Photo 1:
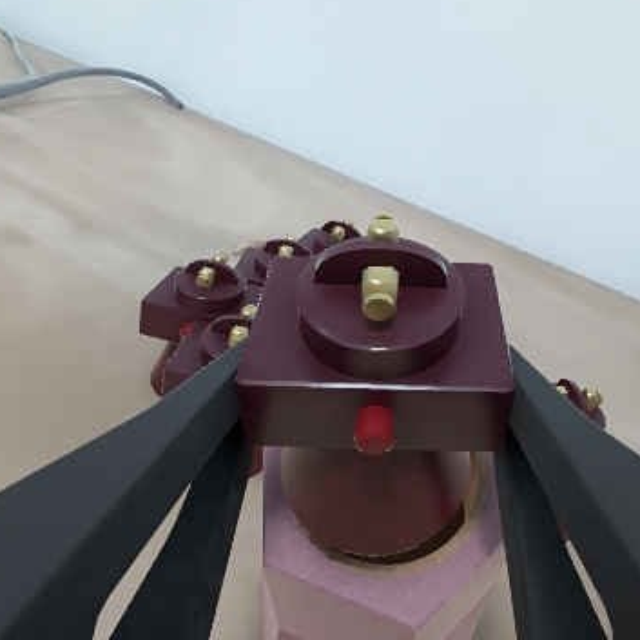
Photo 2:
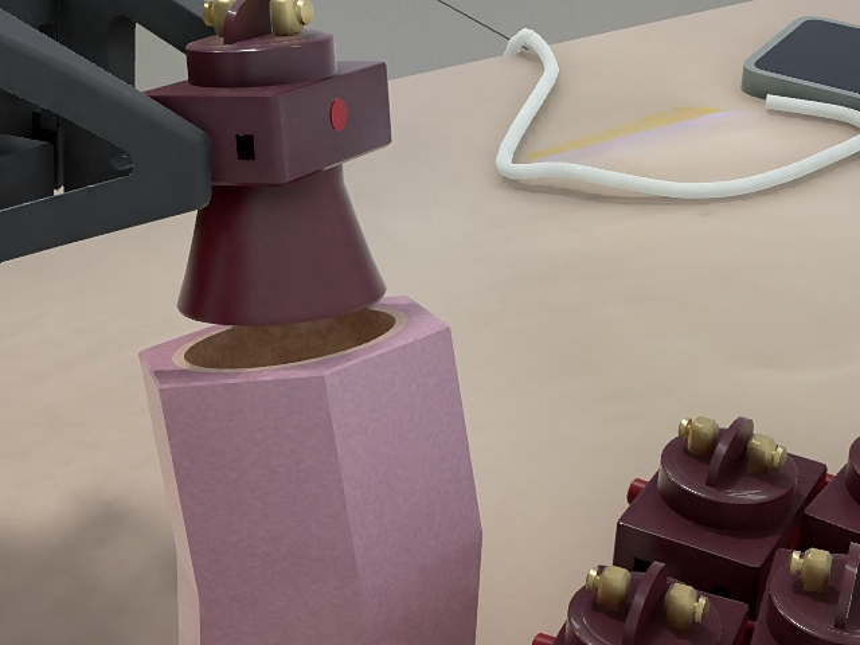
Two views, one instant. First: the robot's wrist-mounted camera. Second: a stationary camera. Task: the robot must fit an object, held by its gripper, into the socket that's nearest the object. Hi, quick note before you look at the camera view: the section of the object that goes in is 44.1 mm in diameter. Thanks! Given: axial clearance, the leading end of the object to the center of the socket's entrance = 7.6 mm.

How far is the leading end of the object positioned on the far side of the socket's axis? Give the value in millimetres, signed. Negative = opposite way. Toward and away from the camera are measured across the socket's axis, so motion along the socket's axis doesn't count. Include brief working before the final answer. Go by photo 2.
Photo 2: leading end at [282, 299], socket at [290, 337]
Photo 1: leading end at [376, 456], socket at [388, 463]
Let g be the gap along the axis, d the offset away from photo 2's camera, and s the offset to the right in photo 2
s ≈ -0.2 mm
In photo 2 it looks 8.3 mm out along the axis: 0.97 g + 0.22 d = 8.3
In photo 1 it looks -2.9 mm across the axis (right is positive): -0.81 d - 0.59 s = -2.9
Solving: g = 7.7 mm, d = 3.7 mm
Answer: 3.7
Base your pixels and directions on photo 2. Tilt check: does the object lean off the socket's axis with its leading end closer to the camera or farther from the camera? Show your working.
If it were straight, the object would be seen about 78° from end-on
It's seen about 77° from end-on
Its tail end leans 78 - 77 = 1° closer to the camera, so its leading end points farther from the camera
Answer: farther
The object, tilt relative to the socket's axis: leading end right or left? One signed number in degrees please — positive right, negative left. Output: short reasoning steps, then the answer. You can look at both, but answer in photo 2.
Leading end at [282, 299]
50 mm back along its center line: [261, 61]
If it were straight, that would be at [240, 63]
The difference has a component of 20.9 px right
At about 4.9 px/mm, that's 20.9 / 4.9 = 4.3 mm
Its tail end leans asin(4.3 / 50) = 5° that way, so its leading end points left
Answer: -5
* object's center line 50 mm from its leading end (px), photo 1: [380, 302]
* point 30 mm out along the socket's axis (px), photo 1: [394, 396]
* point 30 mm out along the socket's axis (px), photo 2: [265, 197]
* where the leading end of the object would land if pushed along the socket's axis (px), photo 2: [288, 333]
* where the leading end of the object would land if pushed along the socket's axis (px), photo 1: [375, 471]
